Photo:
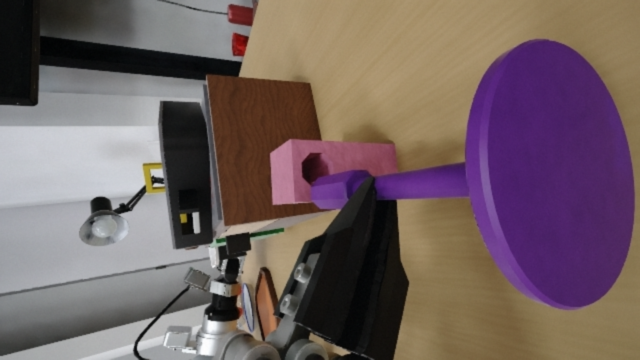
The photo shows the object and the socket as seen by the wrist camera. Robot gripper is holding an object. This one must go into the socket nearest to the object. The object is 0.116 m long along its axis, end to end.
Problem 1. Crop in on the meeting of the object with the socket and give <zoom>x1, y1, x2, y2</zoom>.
<zoom>260, 130, 410, 280</zoom>
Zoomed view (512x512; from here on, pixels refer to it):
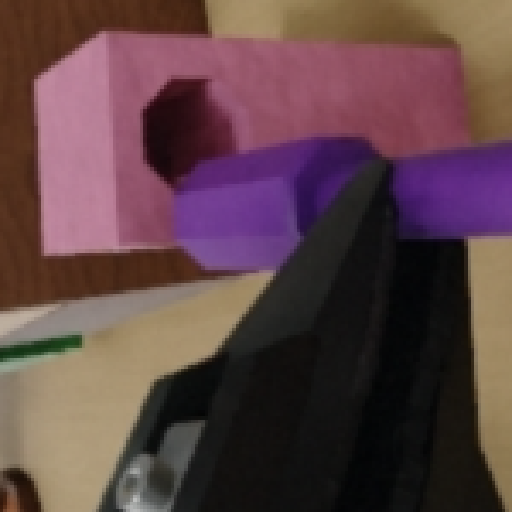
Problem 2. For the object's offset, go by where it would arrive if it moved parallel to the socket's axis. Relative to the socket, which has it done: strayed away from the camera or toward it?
toward
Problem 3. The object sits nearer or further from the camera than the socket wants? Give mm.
Nearer, 4.5 mm.
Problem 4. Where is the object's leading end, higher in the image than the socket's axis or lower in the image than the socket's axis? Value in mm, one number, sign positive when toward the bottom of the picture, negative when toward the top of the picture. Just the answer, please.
14.4
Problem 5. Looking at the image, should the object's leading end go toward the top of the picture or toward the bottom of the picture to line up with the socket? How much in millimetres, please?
Up, 14.4 mm
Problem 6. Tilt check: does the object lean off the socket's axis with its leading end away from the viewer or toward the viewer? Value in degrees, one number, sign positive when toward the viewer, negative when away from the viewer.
-1.9
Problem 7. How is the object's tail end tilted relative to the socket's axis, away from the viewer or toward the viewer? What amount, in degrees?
Toward, 1.9°
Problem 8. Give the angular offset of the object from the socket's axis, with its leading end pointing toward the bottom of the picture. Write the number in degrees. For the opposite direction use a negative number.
-1.0
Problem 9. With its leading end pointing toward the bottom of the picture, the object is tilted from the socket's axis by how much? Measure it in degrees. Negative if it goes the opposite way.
-1.0
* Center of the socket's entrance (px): x=198, y=136
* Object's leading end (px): x=220, y=214
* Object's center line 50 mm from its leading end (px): x=393, y=198
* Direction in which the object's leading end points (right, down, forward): [-0.41, 0.08, 0.91]
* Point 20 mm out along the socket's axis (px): x=250, y=119
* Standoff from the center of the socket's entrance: 10.2 mm
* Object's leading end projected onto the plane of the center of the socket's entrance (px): x=194, y=218
